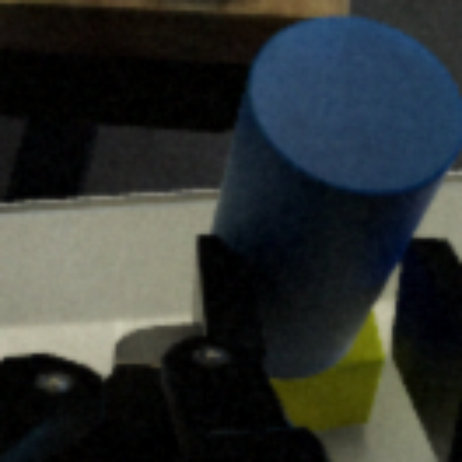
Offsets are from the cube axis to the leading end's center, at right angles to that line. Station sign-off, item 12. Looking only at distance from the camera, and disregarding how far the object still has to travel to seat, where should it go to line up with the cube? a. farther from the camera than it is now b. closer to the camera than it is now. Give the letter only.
a

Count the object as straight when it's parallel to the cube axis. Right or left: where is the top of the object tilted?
right

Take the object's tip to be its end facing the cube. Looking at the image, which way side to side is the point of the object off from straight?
Left

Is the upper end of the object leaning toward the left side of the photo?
No

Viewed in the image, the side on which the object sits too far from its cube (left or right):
Left

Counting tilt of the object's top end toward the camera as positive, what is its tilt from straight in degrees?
4.0°
